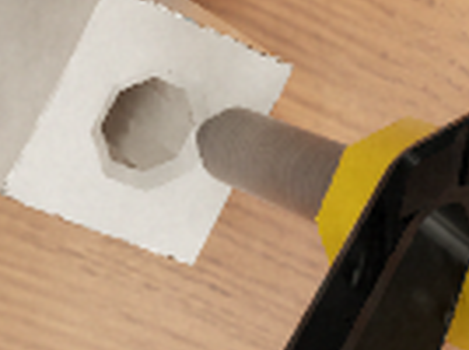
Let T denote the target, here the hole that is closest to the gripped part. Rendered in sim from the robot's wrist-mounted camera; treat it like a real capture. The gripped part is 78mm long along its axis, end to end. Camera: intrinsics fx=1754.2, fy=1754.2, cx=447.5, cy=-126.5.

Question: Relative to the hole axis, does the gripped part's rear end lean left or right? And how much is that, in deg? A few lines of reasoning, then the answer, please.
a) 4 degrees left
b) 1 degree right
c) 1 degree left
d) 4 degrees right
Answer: Leading end at (212, 136)
20 mm back along its center line: (307, 174)
If it were straight, that would be at (293, 200)
The difference has a component of 14.8 px right
At about 9.61 px/mm, that's 14.8 / 9.61 = 1.5 mm
Its rear end leans asin(1.5 / 20) = 4° that way, so its leading end points left
Answer: d
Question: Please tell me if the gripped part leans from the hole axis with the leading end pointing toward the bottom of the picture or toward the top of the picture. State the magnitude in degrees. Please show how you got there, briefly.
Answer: Leading end at (212, 136)
20 mm back along its center line: (307, 174)
If it were straight, that would be at (293, 200)
The difference has a component of 22.2 px toward the top of the picture
At about 9.75 px/mm, that's 22.2 / 9.75 = 2.3 mm
Its rear end leans asin(2.3 / 20) = 7° that way, so its leading end points toward the bottom of the picture
Answer: 7 degrees down
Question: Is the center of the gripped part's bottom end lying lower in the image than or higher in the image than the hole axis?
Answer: lower
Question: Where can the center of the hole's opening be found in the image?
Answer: (153, 129)
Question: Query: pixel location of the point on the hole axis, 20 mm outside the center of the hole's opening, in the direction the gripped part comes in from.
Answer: (229, 193)
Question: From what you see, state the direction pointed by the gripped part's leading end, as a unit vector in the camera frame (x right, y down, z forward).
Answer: [-0.57, -0.06, 0.82]
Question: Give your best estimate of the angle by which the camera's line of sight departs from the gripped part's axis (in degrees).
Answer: 29
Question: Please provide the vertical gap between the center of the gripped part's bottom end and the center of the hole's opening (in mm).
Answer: 1.7
